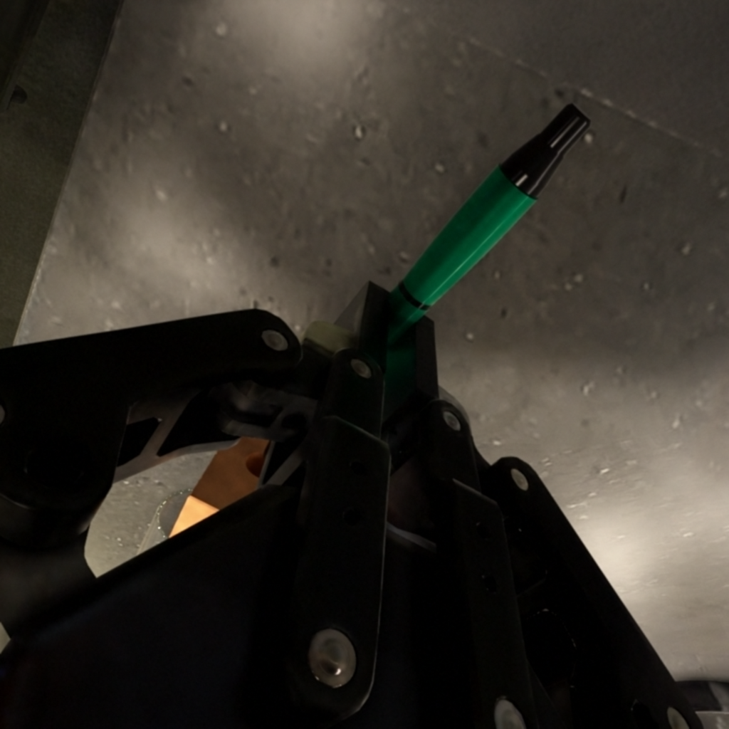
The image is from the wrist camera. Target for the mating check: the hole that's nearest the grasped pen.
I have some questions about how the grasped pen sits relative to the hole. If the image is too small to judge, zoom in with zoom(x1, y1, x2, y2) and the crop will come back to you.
zoom(200, 390, 300, 490)
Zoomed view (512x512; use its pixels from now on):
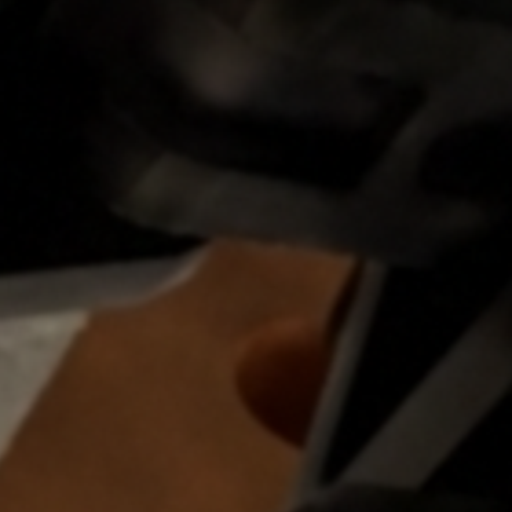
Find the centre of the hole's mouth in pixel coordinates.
[309, 386]
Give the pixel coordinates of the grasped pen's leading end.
[344, 341]
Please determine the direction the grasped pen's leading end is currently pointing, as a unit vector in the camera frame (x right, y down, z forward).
[-0.55, 0.59, 0.59]
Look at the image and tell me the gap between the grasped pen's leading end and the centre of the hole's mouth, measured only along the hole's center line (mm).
3
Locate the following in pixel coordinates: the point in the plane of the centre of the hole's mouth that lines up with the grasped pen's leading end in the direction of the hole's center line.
[331, 362]
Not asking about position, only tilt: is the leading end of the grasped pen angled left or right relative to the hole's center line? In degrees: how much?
8 deg left
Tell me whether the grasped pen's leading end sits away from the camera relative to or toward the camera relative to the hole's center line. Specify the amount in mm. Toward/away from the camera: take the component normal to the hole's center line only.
3 mm away
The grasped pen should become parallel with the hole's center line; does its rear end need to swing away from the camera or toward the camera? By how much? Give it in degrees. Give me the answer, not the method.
2 deg away
